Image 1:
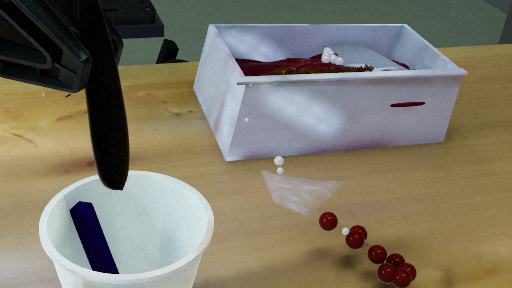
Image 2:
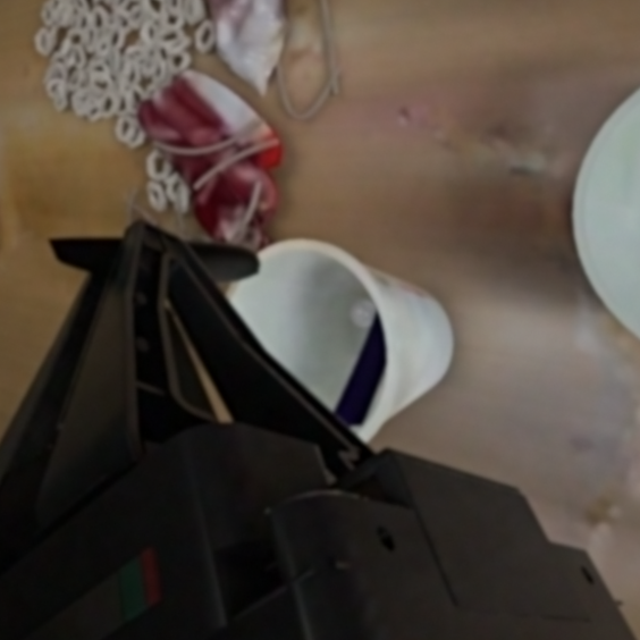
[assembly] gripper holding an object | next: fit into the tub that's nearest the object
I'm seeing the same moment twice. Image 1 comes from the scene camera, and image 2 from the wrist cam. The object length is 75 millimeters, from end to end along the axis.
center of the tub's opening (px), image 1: (128, 219)
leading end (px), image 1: (116, 187)
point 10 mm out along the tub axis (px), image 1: (128, 200)
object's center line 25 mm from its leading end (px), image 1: (108, 129)
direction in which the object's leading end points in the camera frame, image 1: [-0.02, 0.82, 0.57]
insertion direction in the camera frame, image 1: [-0.10, 0.85, 0.52]
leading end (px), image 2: (253, 266)
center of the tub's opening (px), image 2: (297, 349)
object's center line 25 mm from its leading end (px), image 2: (200, 263)
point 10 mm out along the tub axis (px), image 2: (279, 351)
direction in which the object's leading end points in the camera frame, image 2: [0.58, 0.09, 0.81]
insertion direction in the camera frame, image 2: [0.65, 0.08, 0.75]
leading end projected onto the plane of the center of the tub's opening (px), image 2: (326, 269)
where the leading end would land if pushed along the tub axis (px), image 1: (118, 265)

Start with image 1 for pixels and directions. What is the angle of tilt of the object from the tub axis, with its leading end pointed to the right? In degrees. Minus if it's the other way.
5

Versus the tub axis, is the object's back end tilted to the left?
yes

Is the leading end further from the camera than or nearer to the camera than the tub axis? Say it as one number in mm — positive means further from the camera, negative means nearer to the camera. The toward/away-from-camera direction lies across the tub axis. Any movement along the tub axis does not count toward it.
-28.8

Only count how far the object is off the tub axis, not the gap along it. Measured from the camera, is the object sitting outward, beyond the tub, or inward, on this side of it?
Inward

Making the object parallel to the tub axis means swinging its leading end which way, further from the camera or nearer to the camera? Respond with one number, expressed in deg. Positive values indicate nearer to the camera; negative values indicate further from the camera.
2
